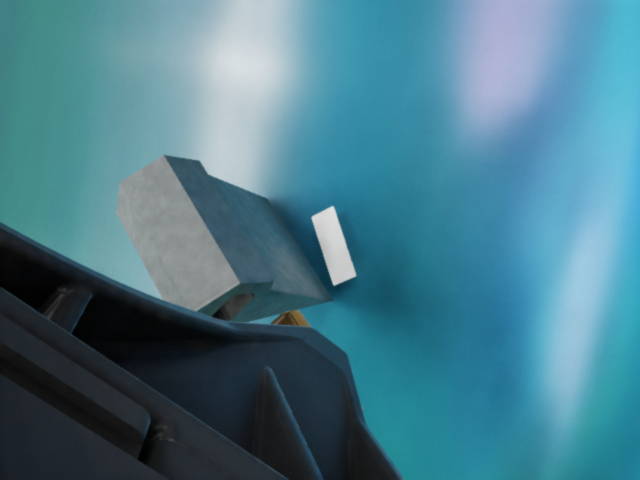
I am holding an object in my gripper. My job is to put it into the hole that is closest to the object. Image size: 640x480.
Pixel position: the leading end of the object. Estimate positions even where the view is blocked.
x=278, y=320
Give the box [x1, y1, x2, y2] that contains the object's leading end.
[259, 306, 297, 332]
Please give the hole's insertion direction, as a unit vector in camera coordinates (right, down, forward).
[-0.52, -0.77, 0.37]
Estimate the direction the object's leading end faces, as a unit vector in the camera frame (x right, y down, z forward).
[-0.55, -0.78, 0.30]
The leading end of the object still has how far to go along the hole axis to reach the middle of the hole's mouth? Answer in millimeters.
7.5 mm
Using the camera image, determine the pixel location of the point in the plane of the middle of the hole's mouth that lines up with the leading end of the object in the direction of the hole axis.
x=262, y=294
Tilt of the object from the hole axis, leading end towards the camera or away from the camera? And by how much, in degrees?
4 degrees towards
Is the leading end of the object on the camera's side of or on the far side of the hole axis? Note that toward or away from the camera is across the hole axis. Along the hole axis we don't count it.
Far side
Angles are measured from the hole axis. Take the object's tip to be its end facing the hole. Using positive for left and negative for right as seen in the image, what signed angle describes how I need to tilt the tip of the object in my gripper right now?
-2°
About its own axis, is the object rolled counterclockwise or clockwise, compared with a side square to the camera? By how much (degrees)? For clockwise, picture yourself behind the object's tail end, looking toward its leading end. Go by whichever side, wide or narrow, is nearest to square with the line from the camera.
26 degrees counterclockwise
